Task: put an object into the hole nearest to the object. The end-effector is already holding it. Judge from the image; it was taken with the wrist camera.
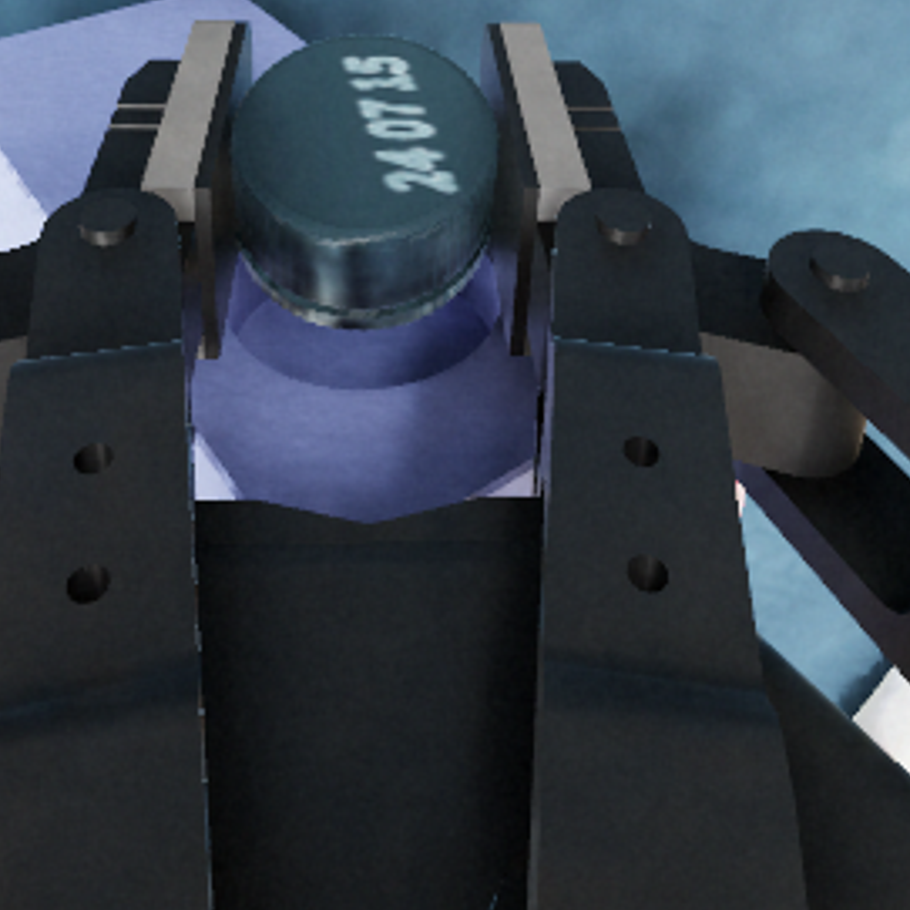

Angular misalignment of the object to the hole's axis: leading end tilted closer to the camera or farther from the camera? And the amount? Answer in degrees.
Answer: farther, 21°
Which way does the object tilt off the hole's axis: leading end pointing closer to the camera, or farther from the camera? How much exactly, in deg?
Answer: farther, 21°
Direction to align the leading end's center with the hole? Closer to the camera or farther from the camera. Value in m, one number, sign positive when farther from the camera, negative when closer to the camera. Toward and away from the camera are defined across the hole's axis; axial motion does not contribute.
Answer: -0.0016
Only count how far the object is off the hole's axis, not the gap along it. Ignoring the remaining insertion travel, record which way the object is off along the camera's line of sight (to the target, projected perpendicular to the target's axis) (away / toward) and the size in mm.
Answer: Away, 1.6 mm
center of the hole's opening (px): [364, 288]
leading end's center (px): [363, 214]
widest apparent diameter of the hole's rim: 276 px
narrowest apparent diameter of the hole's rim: 181 px
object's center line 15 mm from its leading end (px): [367, 140]
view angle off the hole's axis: 50°
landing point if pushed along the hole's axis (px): [363, 280]
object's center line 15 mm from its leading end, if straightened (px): [365, 108]
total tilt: 21°
